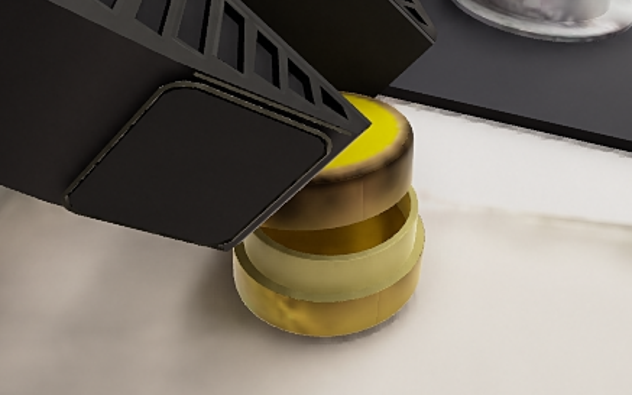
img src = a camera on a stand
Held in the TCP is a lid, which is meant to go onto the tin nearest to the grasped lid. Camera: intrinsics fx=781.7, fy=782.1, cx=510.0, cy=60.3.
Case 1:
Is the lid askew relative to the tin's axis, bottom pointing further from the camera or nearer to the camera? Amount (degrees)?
7.5 degrees nearer
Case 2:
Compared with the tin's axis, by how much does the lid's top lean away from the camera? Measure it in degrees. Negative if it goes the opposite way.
+7.5
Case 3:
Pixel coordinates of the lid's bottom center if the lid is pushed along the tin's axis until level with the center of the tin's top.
(313, 200)
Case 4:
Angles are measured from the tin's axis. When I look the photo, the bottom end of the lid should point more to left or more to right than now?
left
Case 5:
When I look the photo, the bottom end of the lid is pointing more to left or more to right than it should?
right
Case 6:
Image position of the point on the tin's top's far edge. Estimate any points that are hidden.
(334, 150)
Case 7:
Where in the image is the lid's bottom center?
(314, 174)
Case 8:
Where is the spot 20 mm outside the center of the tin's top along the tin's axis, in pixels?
(338, 92)
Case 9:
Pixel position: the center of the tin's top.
(333, 200)
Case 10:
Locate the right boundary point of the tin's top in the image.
(418, 200)
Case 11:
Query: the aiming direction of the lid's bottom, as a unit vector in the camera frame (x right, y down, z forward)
[-0.07, 0.93, 0.37]
